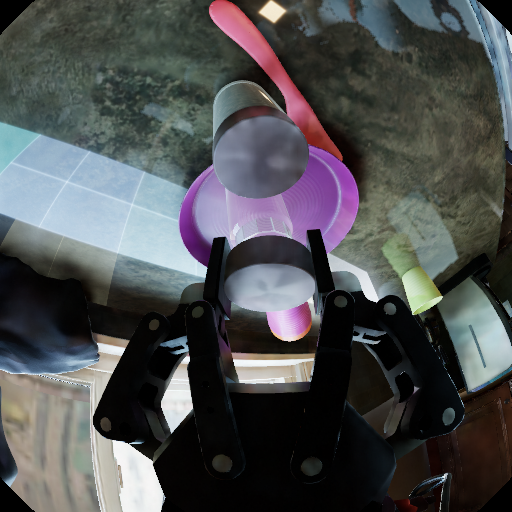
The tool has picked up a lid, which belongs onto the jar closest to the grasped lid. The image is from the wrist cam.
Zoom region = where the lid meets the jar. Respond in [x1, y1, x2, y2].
[180, 160, 360, 340]
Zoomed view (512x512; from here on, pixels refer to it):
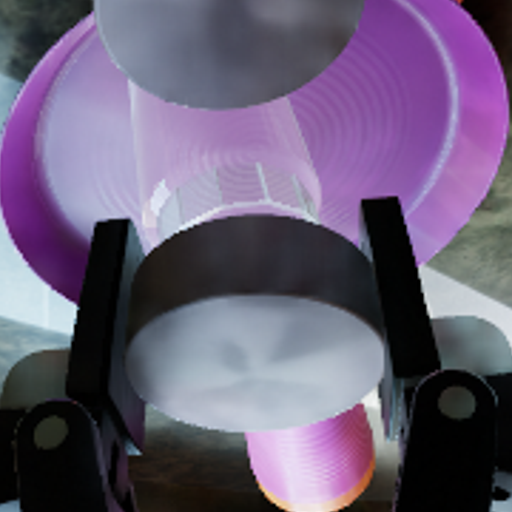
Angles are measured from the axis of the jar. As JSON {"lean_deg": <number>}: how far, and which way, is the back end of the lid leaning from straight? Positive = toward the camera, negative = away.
{"lean_deg": 4.3}
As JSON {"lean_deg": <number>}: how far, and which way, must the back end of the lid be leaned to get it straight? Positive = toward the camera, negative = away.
{"lean_deg": -4.3}
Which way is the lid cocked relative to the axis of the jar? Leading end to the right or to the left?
Right
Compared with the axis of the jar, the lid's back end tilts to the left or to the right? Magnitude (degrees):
8.4 degrees left
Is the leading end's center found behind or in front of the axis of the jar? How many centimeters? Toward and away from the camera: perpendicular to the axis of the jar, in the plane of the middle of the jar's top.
1.99 cm in front
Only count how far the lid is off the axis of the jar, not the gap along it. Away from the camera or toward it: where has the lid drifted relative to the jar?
Toward it
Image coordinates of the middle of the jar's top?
[243, 258]
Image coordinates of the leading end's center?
[254, 300]
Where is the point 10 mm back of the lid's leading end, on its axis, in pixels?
[255, 348]
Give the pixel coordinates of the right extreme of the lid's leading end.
[376, 287]
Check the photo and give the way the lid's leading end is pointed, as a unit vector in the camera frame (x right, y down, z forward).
[0.01, -0.76, 0.64]
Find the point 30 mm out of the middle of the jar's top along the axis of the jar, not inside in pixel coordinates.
[270, 377]
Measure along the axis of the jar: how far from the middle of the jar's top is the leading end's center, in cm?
2.49 cm
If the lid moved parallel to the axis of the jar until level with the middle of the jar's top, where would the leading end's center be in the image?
[230, 197]
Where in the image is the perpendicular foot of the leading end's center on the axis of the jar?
[265, 355]
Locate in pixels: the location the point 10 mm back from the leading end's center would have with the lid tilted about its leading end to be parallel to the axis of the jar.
[265, 349]
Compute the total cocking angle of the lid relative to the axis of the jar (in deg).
9.5
